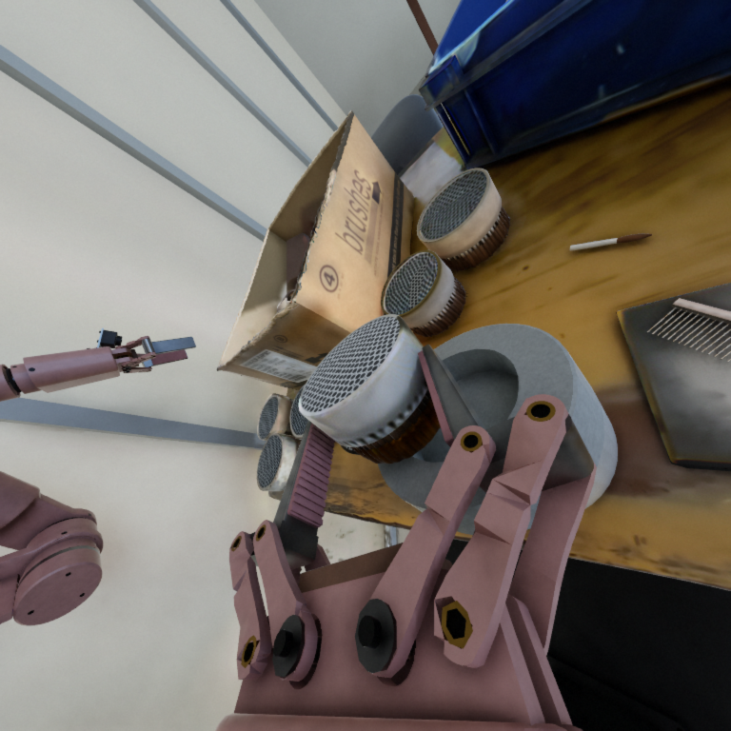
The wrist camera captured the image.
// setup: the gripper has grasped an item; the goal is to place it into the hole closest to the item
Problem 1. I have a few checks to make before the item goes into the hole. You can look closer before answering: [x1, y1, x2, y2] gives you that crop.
[270, 300, 570, 600]
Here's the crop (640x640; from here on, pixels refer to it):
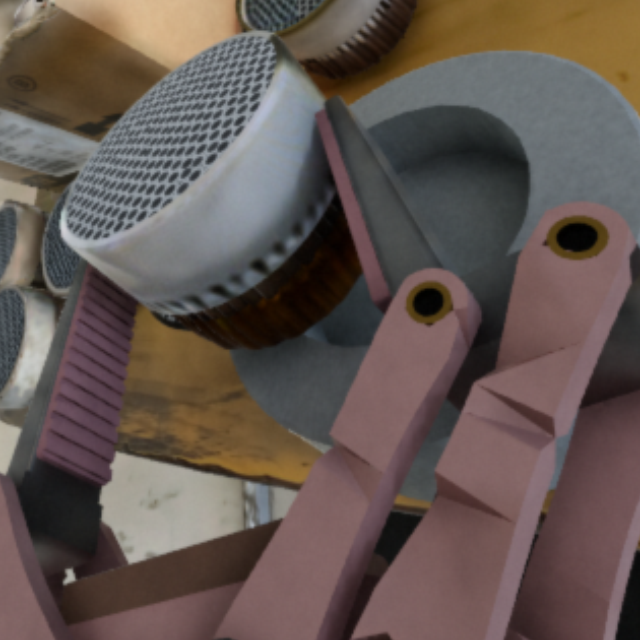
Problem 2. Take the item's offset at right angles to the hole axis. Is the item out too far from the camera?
Yes
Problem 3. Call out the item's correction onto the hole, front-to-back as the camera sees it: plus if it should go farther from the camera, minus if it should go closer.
-21 mm
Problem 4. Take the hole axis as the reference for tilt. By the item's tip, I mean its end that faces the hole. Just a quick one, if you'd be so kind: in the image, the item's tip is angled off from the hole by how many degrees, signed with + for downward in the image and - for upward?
+5°
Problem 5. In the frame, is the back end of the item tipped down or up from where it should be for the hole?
up
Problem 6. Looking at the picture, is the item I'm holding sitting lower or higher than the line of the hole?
lower
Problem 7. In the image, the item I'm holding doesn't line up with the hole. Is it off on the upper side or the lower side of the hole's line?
lower
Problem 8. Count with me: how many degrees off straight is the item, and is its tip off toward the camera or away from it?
4 degrees, away from the camera.
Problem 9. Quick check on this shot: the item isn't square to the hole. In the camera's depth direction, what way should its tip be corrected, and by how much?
Toward the camera, 4°
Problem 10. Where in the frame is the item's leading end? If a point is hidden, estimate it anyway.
(276, 244)
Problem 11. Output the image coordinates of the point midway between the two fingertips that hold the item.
(215, 184)
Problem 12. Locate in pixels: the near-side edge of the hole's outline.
(486, 284)
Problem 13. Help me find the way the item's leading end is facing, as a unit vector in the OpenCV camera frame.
[0.63, 0.67, 0.40]
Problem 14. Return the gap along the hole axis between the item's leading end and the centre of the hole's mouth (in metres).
0.005
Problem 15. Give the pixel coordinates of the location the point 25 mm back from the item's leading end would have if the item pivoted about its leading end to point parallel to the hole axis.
(223, 200)
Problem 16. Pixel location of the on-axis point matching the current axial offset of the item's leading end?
(369, 202)
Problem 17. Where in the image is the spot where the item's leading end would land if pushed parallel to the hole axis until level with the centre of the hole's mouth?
(286, 252)
